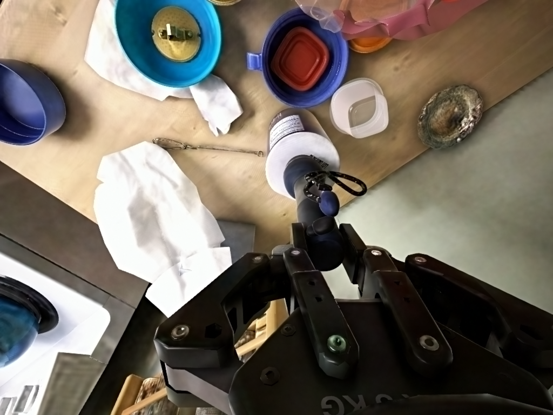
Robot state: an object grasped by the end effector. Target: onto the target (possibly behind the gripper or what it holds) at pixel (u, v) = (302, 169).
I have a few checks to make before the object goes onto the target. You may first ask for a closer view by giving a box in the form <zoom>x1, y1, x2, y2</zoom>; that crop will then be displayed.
<zoom>210, 110, 380, 280</zoom>
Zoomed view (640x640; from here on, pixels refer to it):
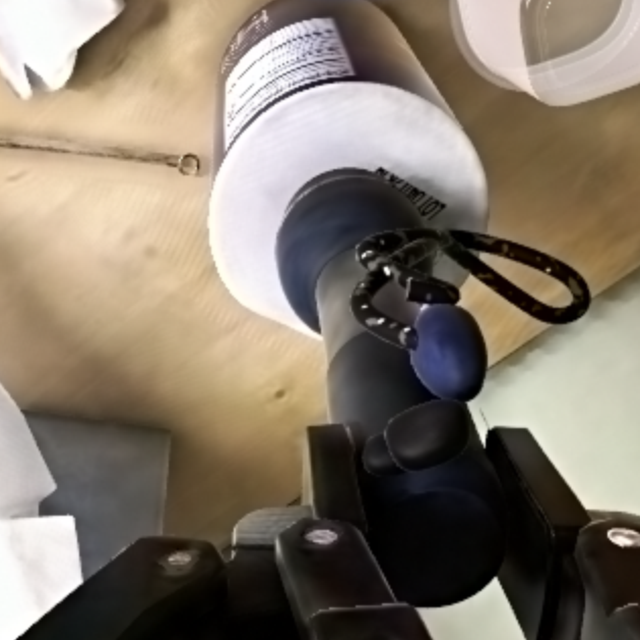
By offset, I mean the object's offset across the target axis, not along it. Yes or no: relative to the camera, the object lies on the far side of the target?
No
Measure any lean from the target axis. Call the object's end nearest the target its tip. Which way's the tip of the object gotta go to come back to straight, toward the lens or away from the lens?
Toward
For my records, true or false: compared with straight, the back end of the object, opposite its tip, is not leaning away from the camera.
True
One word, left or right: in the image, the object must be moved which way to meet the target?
right
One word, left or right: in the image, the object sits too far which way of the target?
left
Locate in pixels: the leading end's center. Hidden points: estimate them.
(346, 231)
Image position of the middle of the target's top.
(349, 224)
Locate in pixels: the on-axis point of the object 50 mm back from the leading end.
(363, 295)
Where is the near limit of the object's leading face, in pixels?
(328, 169)
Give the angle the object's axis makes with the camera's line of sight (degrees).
19.3°
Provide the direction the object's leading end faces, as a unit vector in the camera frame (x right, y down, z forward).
[0.00, -0.45, 0.89]
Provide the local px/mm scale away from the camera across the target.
3.0
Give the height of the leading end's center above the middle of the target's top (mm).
6.0 mm
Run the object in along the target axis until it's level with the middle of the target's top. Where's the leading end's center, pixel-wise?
(343, 223)
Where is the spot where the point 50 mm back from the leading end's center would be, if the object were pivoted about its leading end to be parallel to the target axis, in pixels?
(367, 311)
